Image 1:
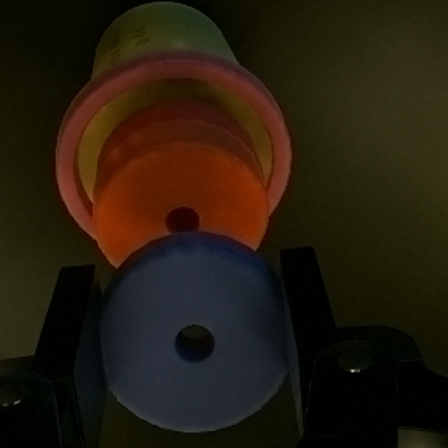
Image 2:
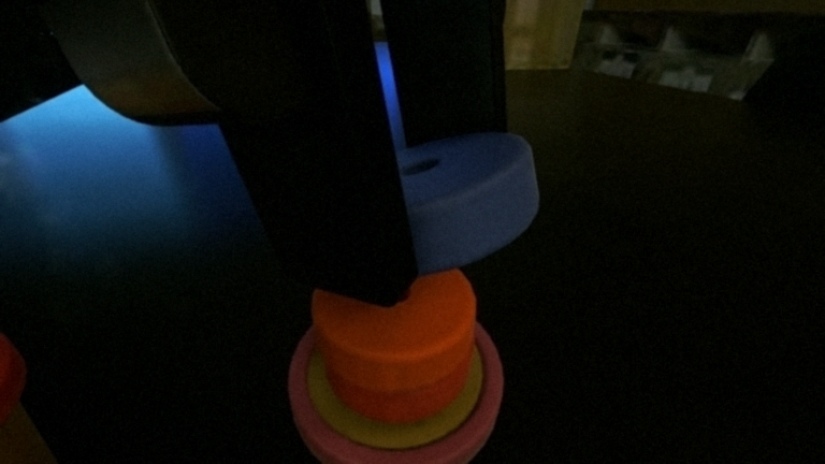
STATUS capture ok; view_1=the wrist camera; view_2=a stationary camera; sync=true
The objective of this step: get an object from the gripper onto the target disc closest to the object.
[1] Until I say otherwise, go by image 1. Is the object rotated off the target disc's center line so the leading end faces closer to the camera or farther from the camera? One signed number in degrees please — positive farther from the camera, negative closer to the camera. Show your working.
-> If it were straight, the object would be seen about 41° from end-on
It's seen about 22° from end-on
Its rear end leans 41 - 22 = 19° closer to the camera, so its leading end points farther from the camera
Answer: 19
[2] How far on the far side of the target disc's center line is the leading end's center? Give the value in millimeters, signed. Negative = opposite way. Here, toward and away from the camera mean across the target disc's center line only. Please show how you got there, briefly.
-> Image 1: leading end at (195, 320), target disc at (183, 222)
Image 2: leading end at (435, 222), target disc at (395, 291)
Let g be the gap along the axis, d the offset away from image 1's camera, and s the offset to the right in image 1
s ≈ -0.7 mm
In image 1 it looks 19.2 mm out along the axis: 0.57 g + 0.82 d = 19.2
In image 2 it looks 12.7 mm out along the axis: 0.76 g - 0.32 d + 0.56 s = 12.7
Solving: g = 21.0 mm, d = 8.8 mm
Answer: 8.8
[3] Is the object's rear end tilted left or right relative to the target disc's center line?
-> Left
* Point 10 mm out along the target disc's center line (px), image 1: (187, 250)
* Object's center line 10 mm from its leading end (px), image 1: (194, 341)
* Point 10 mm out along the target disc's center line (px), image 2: (395, 254)
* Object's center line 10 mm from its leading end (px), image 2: (420, 172)
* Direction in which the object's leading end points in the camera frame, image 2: [0.29, 0.86, 0.41]
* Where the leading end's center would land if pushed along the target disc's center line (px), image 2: (429, 306)
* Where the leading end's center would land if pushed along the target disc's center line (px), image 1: (185, 256)
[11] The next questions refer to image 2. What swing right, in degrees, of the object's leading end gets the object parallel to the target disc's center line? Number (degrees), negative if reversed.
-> -19
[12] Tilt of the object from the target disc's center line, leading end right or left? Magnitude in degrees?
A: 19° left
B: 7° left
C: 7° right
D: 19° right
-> D
